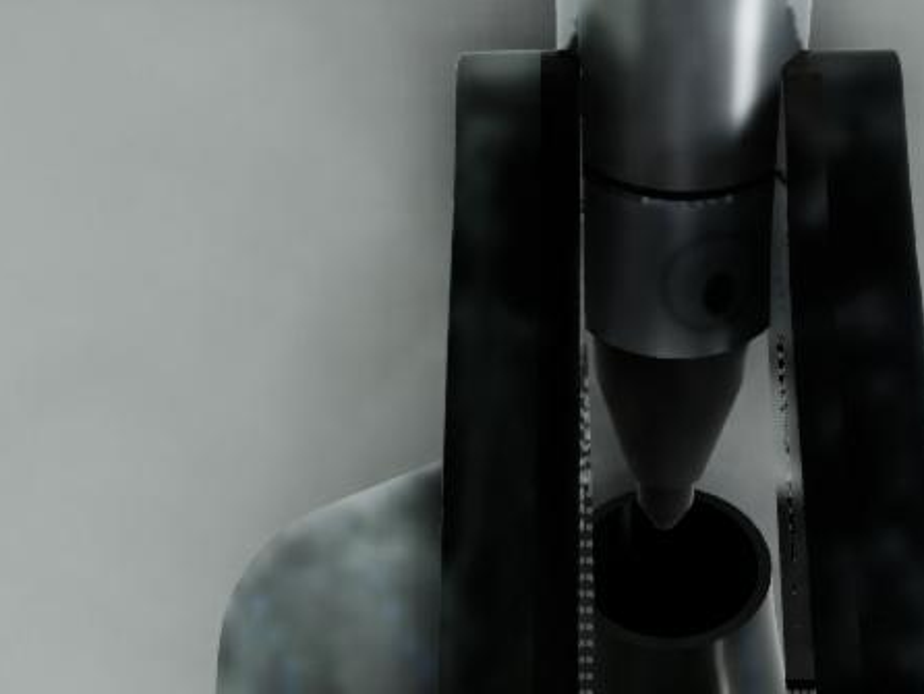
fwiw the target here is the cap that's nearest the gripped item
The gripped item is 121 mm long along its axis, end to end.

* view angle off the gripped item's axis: 41°
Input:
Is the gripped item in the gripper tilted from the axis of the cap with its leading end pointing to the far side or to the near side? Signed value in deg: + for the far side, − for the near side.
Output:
2
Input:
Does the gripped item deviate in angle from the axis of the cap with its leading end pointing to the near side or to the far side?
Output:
far side
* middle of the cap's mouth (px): (668, 564)
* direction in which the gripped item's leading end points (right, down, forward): [-0.02, 0.86, 0.50]
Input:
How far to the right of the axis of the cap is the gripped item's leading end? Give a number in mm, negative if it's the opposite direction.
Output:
-0.4
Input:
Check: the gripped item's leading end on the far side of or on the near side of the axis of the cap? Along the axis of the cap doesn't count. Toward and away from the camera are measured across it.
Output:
near side
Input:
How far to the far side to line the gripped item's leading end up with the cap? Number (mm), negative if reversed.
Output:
2.5
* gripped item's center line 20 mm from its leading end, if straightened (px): (666, 311)
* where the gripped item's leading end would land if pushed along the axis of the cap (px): (663, 590)
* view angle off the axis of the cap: 42°
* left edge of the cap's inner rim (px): (578, 562)
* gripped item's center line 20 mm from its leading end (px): (671, 317)
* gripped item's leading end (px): (664, 523)
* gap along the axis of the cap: 7.0 mm
